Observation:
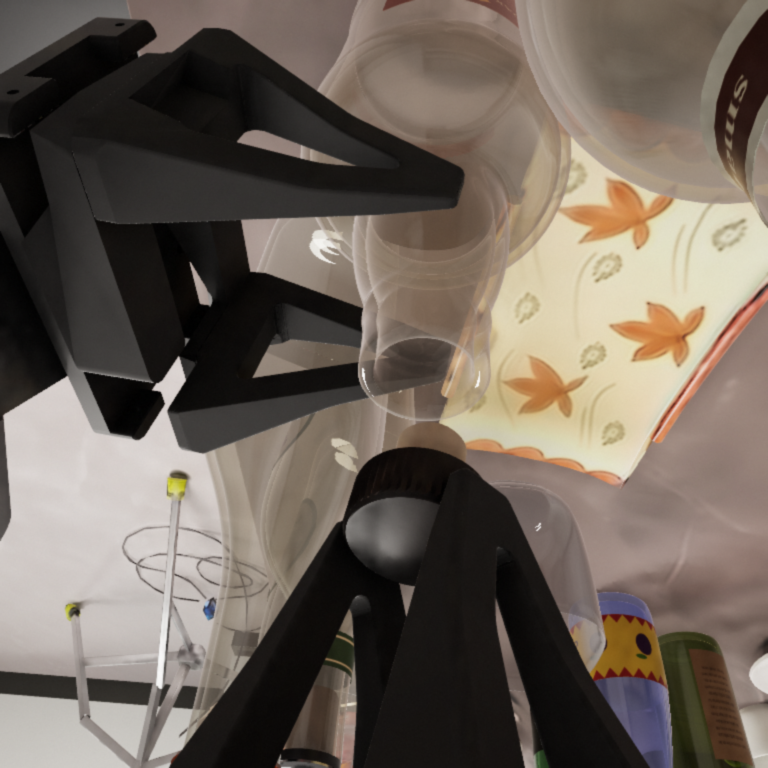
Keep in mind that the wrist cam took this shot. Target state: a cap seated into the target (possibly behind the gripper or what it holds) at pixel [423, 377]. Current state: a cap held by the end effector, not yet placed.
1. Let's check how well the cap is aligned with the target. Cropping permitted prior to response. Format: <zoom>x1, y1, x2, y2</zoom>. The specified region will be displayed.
<zoom>300, 300, 630, 630</zoom>
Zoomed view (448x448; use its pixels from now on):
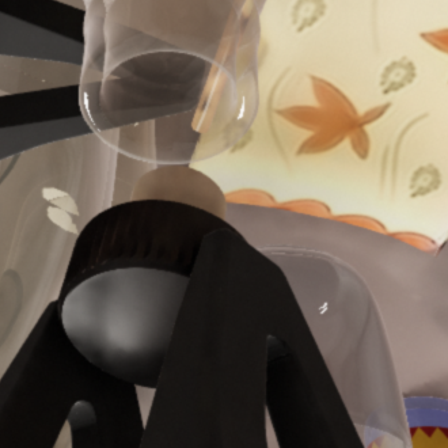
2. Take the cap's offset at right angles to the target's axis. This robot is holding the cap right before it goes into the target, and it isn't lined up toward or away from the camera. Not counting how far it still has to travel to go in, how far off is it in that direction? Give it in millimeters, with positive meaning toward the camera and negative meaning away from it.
-8.2 mm
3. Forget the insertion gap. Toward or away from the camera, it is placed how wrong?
Too far away from the camera
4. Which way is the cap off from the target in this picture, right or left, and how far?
Right, 2.5 mm
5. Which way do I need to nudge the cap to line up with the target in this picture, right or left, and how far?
Left, 2.5 mm
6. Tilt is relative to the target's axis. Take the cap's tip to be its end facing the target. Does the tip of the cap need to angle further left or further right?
Further left
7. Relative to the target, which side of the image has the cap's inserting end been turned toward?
Right
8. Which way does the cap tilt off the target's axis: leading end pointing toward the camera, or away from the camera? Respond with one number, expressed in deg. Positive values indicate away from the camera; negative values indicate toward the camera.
6
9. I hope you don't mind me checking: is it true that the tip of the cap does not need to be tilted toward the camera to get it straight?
No
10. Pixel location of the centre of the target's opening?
[168, 105]
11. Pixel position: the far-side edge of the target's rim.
[166, 152]
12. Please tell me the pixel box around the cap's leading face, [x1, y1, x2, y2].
[133, 162, 226, 231]
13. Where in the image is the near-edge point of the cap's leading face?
[181, 162]
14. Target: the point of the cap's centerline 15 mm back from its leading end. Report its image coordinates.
[166, 266]
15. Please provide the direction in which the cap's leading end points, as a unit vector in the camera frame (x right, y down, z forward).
[0.19, -0.61, 0.77]
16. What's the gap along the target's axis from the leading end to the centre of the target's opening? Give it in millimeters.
13.1 mm
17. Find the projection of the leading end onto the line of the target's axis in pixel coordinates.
[165, 163]
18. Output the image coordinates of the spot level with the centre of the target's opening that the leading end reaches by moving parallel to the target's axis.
[181, 140]
